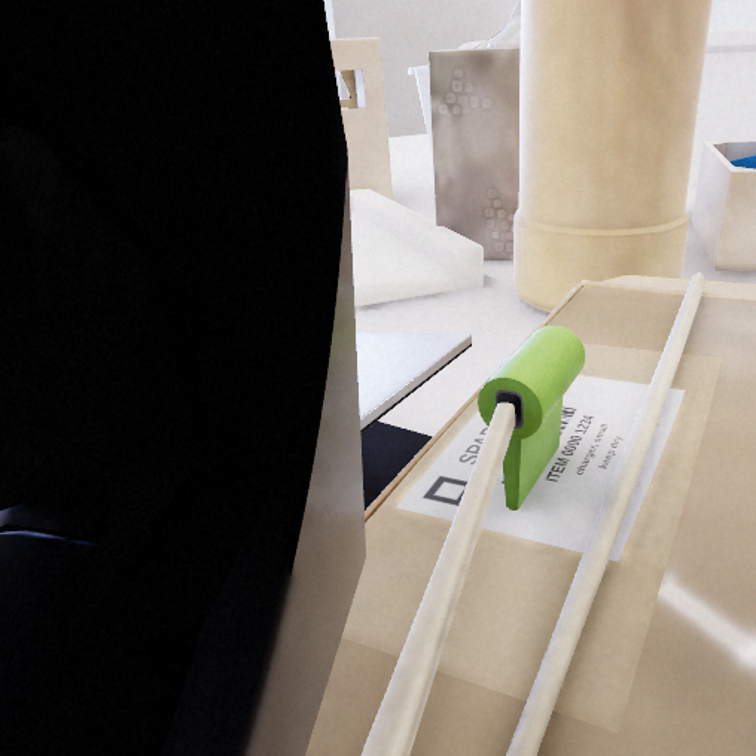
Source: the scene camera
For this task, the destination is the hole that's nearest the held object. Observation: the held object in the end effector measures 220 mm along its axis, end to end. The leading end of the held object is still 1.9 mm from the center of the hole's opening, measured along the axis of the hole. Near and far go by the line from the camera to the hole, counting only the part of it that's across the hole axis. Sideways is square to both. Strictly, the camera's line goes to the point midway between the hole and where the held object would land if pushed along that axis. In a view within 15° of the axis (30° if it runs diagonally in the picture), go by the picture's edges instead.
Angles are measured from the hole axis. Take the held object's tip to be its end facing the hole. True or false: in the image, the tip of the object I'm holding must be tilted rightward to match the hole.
True
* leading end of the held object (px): [506, 414]
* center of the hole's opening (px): [509, 409]
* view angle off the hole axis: 36 degrees
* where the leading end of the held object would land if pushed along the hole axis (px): [510, 409]
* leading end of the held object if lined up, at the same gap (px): [505, 413]
